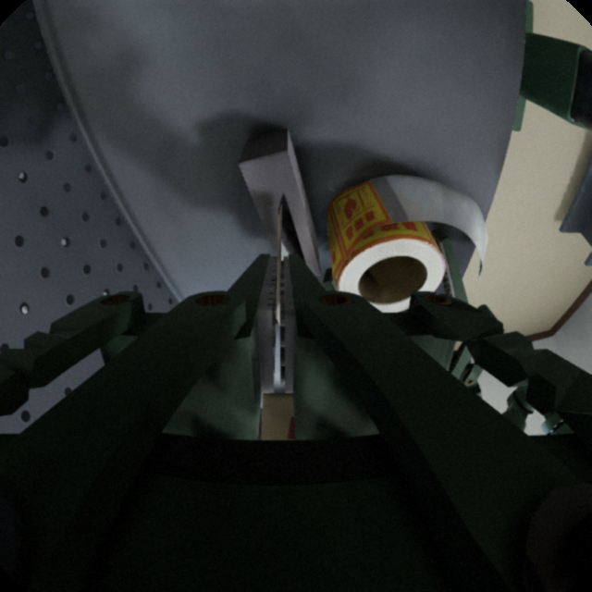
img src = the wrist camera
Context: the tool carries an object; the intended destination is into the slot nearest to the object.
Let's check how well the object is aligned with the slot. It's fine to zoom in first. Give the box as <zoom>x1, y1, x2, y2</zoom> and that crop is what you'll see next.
<zoom>230, 160, 400, 330</zoom>
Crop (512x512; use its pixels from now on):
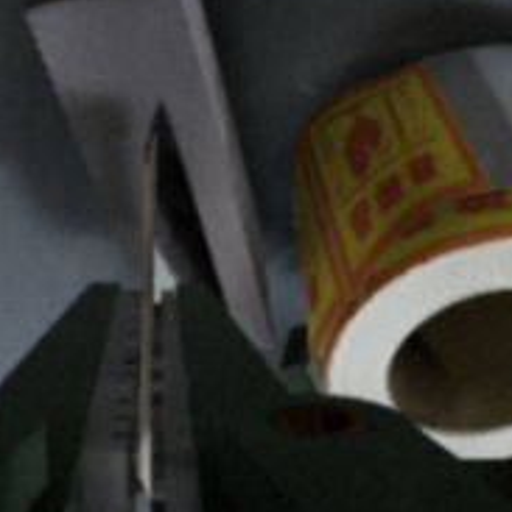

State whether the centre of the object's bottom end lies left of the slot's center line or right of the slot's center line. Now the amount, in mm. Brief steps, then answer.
Leading end at (174, 242), slot at (176, 225)
Gap along the axis ≈ 2.9 mm
Pushed straight in, it lands at (174, 232)
Its miss has a component of 1.6 px left
Scale that way ≈ 5.54 px/mm
Offset = 1.6 / 5.54 = 0.3 mm
=> Left, 0.3 mm

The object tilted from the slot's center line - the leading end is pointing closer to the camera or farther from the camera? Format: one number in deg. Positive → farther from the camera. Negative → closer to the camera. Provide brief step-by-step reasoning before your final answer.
If it were straight, the object would be seen about 40° from end-on
It's seen about 46° from end-on
Its rear end leans 46 - 40 = 6° farther from the camera, so its leading end points closer to the camera
=> -6
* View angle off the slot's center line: 39 degrees
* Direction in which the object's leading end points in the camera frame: [-0.03, -0.84, 0.54]
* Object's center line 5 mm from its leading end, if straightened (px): (174, 260)
